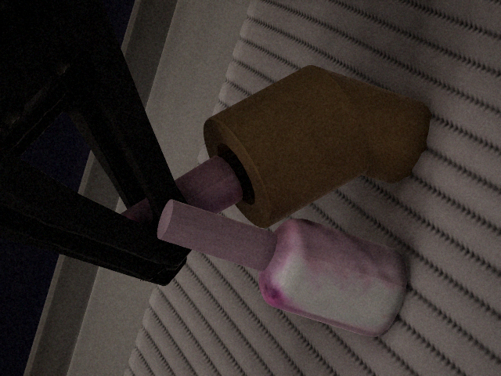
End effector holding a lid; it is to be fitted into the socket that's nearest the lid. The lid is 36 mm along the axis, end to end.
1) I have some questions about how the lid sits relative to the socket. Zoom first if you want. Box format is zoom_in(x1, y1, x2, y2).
zoom_in(160, 90, 280, 210)
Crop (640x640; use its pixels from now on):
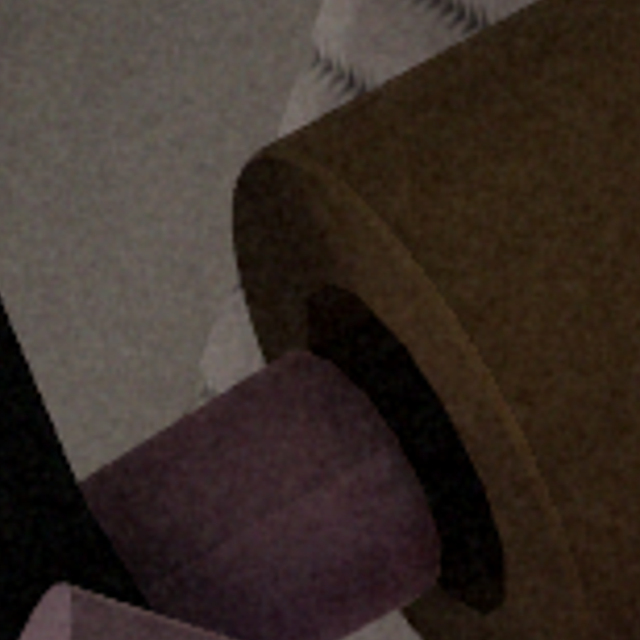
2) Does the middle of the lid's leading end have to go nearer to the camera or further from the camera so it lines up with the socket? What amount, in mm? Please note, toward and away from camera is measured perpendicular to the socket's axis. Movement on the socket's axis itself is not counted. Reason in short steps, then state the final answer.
Leading end at [369, 465], socket at [405, 448]
Gap along the axis ≈ 1.0 mm
Pushed straight in, it lands at [385, 457]
Its miss has a component of 21.8 px further from the camera
Scale that way ≈ 5.24 px/mm
Offset = 21.8 / 5.24 = 4.2 mm
=> 4.2 mm nearer
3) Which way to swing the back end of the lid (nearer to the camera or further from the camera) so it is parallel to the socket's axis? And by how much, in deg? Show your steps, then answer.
If it were straight, the lid would be seen about 73° from end-on
It's seen about 72° from end-on
Its back end leans 73 - 72 = 1° nearer to the camera, so its leading end points further from the camera
=> 1° further
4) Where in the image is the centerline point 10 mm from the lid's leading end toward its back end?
[222, 552]
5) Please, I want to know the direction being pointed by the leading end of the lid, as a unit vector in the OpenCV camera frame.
[0.82, -0.48, 0.32]
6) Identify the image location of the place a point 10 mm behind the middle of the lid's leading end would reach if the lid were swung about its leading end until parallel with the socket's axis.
[219, 548]
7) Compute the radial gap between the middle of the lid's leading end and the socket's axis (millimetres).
4.2
